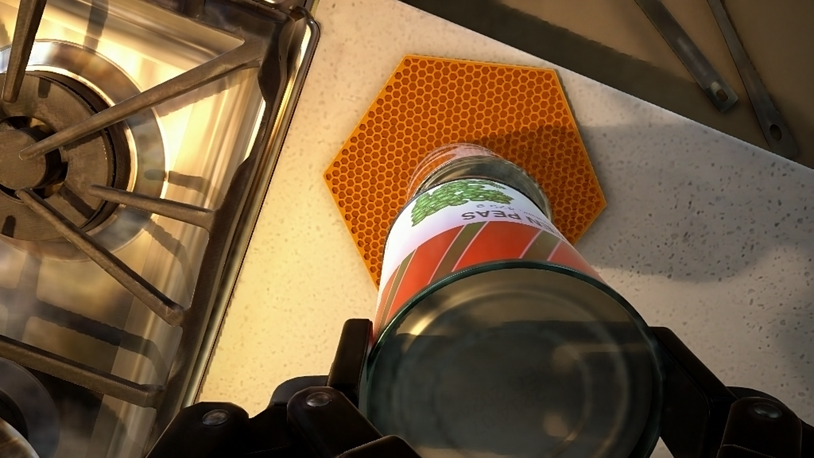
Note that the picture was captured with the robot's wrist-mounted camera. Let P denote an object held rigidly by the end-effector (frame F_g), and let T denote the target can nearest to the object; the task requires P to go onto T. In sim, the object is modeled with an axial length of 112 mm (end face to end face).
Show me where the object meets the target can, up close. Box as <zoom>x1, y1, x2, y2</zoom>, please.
<zoom>300, 98, 660, 458</zoom>
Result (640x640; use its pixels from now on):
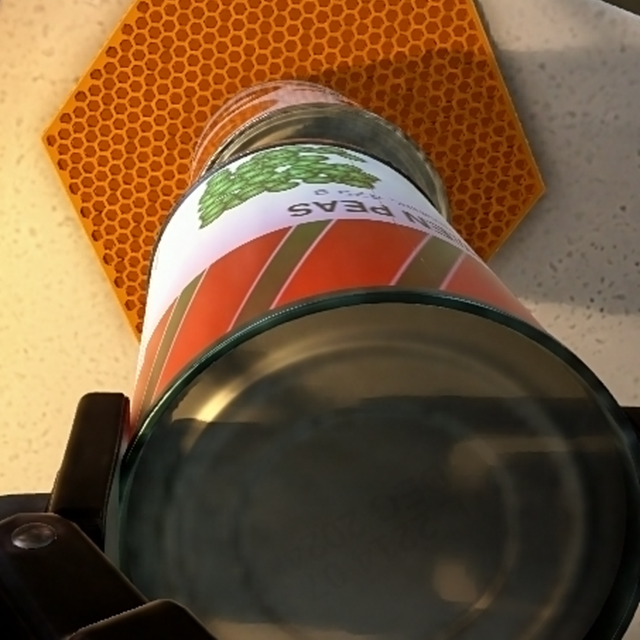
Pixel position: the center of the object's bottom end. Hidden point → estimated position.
x=301, y=291
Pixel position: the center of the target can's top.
x=317, y=236
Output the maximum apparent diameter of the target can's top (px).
269
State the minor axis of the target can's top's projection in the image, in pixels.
258
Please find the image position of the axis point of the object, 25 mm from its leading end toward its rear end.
x=312, y=327
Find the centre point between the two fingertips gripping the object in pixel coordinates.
x=354, y=433
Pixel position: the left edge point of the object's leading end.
x=146, y=291
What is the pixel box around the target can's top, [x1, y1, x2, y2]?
[184, 102, 451, 364]
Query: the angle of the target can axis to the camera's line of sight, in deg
13
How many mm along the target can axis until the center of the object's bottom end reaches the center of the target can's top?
Can't tell exactly from nearly end-on: probably 11 to 41 mm. A side view would settle it.
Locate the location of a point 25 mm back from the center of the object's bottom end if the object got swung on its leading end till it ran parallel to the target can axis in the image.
x=312, y=321
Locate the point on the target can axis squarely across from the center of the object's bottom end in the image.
x=333, y=268
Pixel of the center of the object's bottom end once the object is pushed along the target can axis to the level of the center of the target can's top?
x=289, y=257
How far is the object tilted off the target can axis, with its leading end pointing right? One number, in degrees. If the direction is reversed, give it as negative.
0
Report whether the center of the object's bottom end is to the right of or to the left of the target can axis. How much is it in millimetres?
7.6 mm left
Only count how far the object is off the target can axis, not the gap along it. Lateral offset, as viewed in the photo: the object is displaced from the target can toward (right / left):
Left
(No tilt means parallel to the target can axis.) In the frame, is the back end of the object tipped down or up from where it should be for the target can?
down
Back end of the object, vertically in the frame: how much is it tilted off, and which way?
4°, down
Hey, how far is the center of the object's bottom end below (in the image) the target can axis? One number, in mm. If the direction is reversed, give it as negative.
5.8
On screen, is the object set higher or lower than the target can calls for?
lower
